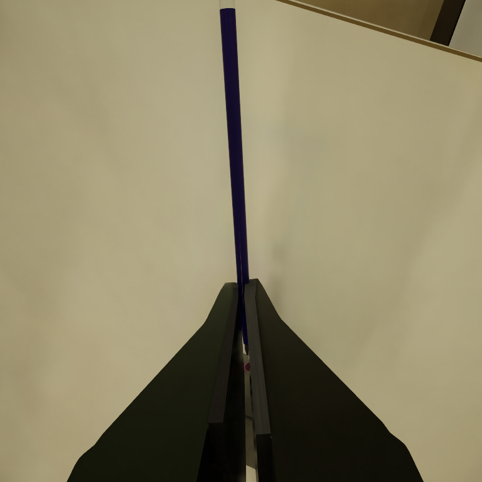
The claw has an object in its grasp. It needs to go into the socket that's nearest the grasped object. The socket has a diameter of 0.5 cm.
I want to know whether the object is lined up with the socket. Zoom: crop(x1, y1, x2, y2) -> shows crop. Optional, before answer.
crop(160, 300, 290, 430)
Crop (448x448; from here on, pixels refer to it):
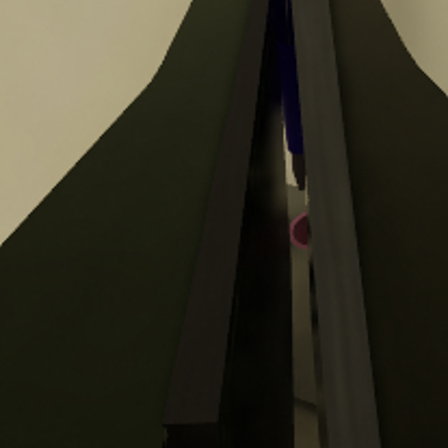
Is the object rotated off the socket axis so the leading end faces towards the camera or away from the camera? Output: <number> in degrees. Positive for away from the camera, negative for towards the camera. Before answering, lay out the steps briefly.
If it were straight, the object would be seen about 49° from end-on
It's seen about 50° from end-on
Its rear end leans 50 - 49 = 1° away from the camera, so its leading end points towards the camera
So: -1
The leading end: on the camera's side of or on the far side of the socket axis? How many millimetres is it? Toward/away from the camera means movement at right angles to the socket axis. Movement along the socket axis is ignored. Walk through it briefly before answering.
Leading end at (301, 188), socket at (315, 228)
Gap along the axis ≈ 8.4 mm
Pushed straight in, it lands at (316, 247)
Its miss has a component of 18.3 px towards the camera
Scale that way ≈ 6.56 px/mm
Offset = 18.3 / 6.56 = 2.8 mm
So: 2.8 mm to the camera's side
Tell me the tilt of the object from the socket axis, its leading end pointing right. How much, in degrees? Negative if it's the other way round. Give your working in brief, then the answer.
Leading end at (301, 188)
20 mm back along its center line: (292, 29)
If it were straight, that would be at (264, 36)
The difference has a component of 29.1 px right
At about 9.95 px/mm, that's 29.1 / 9.95 = 2.9 mm
Its rear end leans asin(2.9 / 20) = 8° that way, so its leading end points left
So: -8
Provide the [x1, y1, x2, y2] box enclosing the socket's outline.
[293, 212, 337, 245]
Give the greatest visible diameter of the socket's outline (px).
45
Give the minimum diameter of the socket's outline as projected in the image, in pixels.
32
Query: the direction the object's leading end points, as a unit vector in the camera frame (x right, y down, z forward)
[0.05, 0.92, 0.38]
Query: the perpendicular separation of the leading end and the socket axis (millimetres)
2.8
